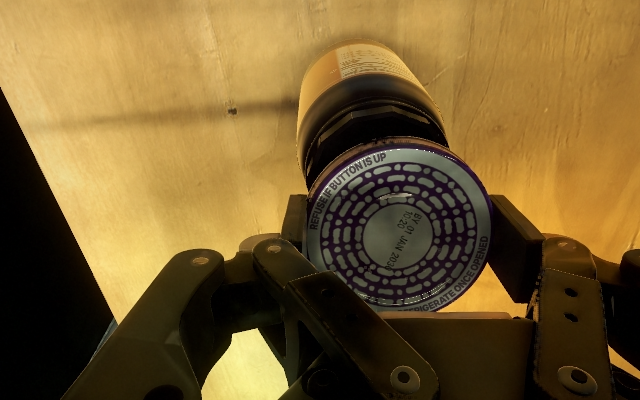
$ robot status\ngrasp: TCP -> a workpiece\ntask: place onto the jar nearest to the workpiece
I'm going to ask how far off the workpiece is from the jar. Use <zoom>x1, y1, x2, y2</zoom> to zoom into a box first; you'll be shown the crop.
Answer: <zoom>290, 50, 590, 350</zoom>
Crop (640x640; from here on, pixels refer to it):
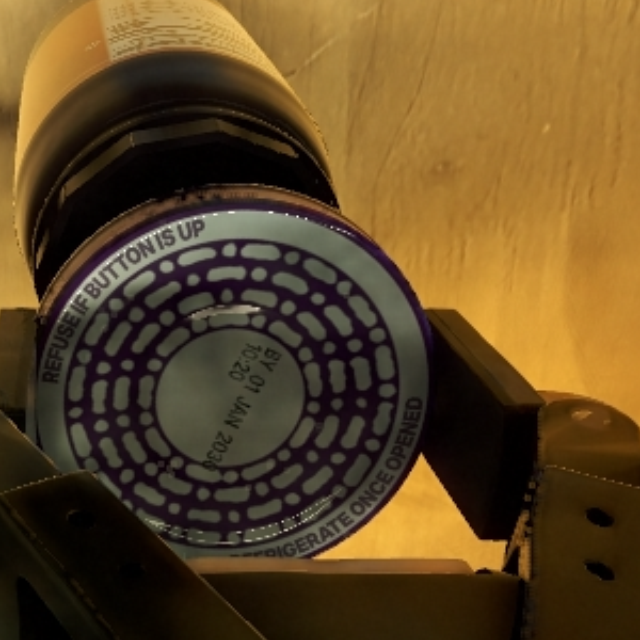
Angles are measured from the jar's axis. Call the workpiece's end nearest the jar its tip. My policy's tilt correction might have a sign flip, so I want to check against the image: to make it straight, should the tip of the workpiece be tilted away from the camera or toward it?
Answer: The tip should be tilted toward the camera.
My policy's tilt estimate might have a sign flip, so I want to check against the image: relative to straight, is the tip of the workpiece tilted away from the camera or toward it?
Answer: The tip is tilted away from the camera.
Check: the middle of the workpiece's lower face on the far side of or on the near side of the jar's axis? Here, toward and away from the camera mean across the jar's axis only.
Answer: far side
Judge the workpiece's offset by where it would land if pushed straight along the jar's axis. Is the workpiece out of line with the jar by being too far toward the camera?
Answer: No
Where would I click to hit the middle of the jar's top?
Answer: [192, 281]
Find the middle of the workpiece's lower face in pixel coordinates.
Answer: [221, 380]
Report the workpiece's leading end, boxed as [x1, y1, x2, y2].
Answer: [23, 182, 421, 552]
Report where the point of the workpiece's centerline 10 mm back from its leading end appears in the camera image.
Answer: [231, 403]
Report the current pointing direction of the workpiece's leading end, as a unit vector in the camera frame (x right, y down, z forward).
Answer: [0.00, -0.31, 0.95]
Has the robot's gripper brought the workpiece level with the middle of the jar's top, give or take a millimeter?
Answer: no
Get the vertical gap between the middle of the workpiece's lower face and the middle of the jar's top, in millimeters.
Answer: 27
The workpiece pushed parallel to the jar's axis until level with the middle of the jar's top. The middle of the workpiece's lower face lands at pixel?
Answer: [199, 302]
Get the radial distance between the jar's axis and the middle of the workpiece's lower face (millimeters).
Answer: 5
